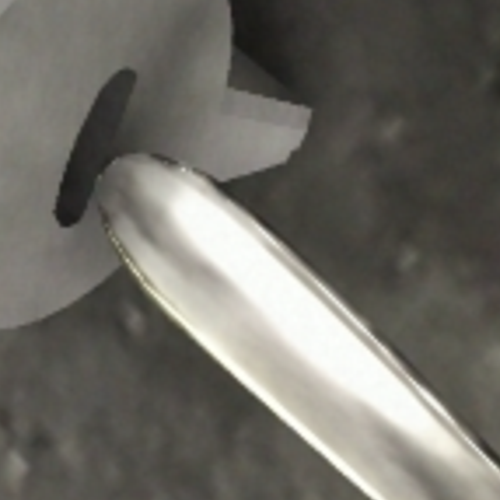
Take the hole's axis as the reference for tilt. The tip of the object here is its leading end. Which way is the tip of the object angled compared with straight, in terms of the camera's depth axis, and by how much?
Away from the camera, 2°
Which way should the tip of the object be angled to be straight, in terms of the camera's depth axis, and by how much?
Toward the camera, 2°
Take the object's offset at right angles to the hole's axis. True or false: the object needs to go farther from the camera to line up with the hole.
False
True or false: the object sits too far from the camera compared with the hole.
True
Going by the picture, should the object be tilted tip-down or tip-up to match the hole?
tip-down
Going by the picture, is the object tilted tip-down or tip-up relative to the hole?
tip-up
